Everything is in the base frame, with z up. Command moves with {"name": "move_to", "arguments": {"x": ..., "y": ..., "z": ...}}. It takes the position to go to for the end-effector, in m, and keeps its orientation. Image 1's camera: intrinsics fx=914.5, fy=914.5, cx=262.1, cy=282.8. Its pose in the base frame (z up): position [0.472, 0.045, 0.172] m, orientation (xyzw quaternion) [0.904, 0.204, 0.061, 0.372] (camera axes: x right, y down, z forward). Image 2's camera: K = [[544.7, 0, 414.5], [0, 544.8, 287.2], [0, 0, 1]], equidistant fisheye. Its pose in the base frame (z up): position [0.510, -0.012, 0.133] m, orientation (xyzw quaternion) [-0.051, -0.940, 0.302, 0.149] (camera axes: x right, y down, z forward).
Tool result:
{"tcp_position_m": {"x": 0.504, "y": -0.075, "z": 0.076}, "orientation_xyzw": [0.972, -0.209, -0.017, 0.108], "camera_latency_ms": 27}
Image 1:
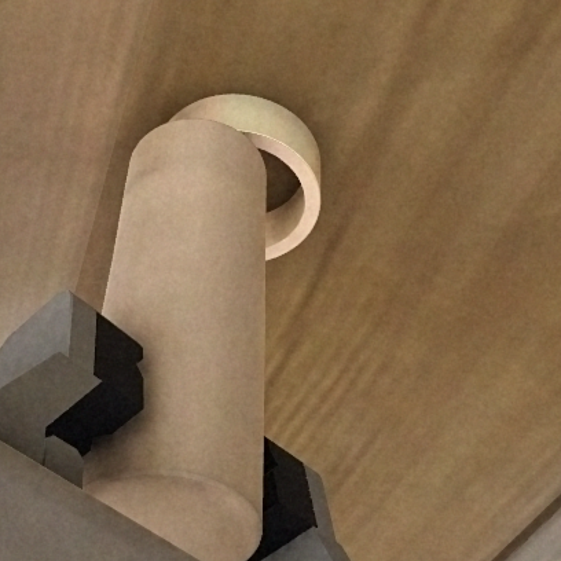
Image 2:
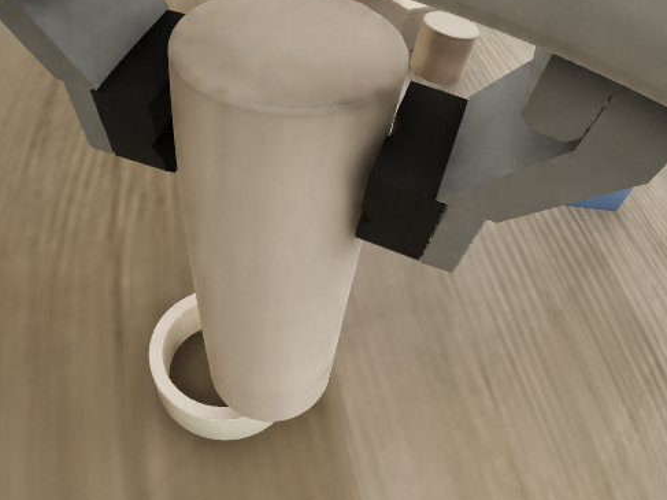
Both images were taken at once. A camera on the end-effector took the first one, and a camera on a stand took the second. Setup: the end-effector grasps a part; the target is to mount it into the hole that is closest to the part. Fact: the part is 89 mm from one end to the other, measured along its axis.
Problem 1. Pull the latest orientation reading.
[0.972, -0.209, -0.017, 0.108]
